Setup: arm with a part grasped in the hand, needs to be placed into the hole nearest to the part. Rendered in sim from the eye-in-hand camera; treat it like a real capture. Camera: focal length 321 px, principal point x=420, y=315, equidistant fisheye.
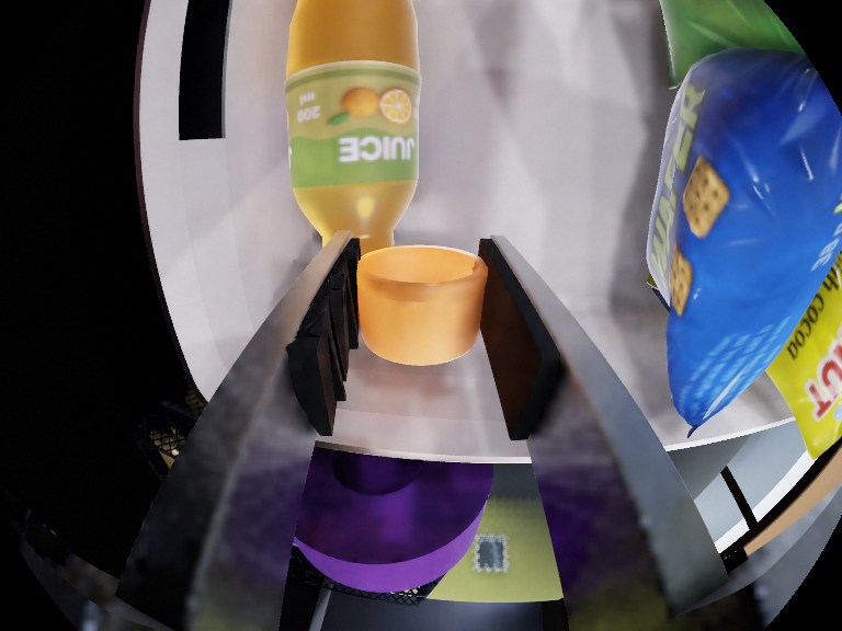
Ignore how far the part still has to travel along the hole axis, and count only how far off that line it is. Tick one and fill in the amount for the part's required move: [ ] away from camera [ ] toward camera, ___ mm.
Toward camera, 2.0 mm
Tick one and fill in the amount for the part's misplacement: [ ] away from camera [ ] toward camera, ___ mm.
Away from camera, 2.0 mm
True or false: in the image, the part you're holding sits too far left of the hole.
False
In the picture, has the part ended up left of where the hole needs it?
No
